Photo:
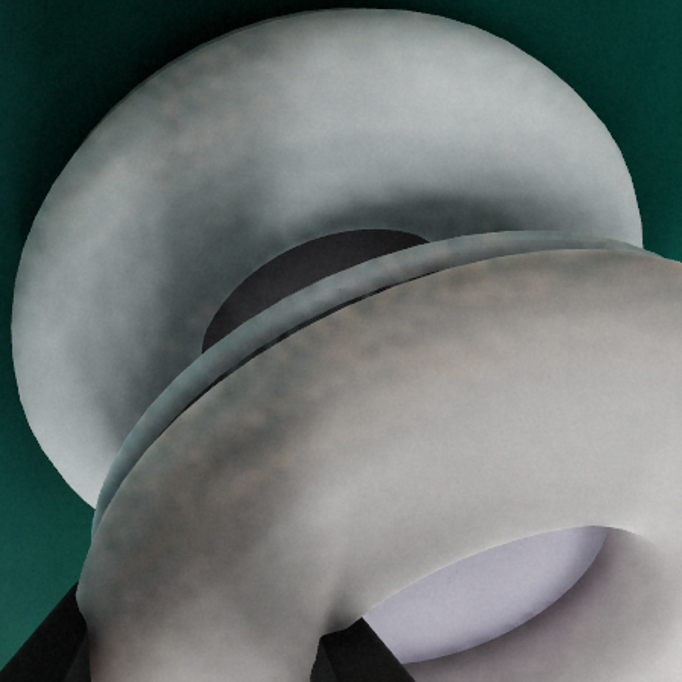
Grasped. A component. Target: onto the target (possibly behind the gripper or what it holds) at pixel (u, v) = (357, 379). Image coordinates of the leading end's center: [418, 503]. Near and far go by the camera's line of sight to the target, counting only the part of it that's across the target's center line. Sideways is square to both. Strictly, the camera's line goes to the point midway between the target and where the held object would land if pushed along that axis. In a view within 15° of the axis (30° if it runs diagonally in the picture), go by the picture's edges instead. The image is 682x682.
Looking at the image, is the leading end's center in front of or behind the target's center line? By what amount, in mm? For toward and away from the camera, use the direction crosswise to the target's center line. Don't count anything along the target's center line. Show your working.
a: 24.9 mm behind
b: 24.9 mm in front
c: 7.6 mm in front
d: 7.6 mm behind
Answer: Leading end at [418, 503], target at [357, 379]
Gap along the axis ≈ 18.1 mm
Pushed straight on, it lands at [372, 411]
Its miss has a component of 35.0 px away from the viewer
Scale that way ≈ 4.59 px/mm
Offset = 35.0 / 4.59 = 7.6 mm
=> d
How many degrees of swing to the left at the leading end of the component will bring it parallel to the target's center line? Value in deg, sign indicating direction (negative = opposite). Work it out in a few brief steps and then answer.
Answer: Leading end at [418, 503]
20 mm back along its center line: [481, 633]
If it were straight, that would be at [483, 632]
The difference has a component of 2.0 px to the left
At about 8.54 px/mm, that's 2.0 / 8.54 = 0.2 mm
Its rear end leans asin(0.2 / 20) = 1° that way, so its leading end points to the right
=> +1
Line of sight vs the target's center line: 47°
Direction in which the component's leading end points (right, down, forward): [-0.19, -0.62, 0.77]
